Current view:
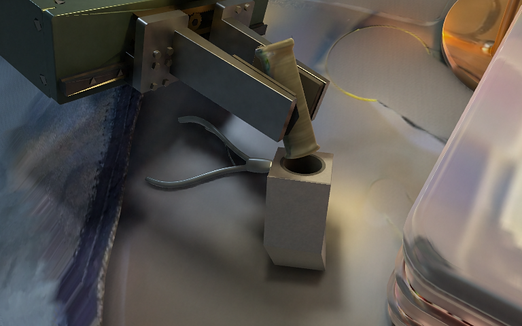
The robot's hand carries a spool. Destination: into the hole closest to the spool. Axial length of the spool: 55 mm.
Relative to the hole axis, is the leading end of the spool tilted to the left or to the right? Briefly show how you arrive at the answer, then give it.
Leading end at (302, 151)
50 mm back along its center line: (274, 54)
If it were straight, that would be at (312, 52)
The difference has a component of 38.1 px to the left
At about 2.15 px/mm, that's 38.1 / 2.15 = 17.7 mm
Its tail end leans asin(17.7 / 50) = 21° that way, so its leading end points to the right
Answer: Right

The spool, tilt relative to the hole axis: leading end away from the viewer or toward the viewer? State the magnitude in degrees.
Toward, 10°

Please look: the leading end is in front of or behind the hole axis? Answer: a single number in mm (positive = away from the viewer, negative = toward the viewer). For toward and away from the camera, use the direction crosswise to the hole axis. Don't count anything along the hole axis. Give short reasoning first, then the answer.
Leading end at (302, 151), hole at (302, 163)
Gap along the axis ≈ 8.3 mm
Pushed straight in, it lands at (300, 165)
Its miss has a component of 2.4 px toward the viewer
Scale that way ≈ 0.89 px/mm
Offset = 2.4 / 0.89 = 2.7 mm
Answer: -2.7
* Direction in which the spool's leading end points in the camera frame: [0.29, 0.92, 0.25]
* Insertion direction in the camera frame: [-0.04, 0.88, 0.47]
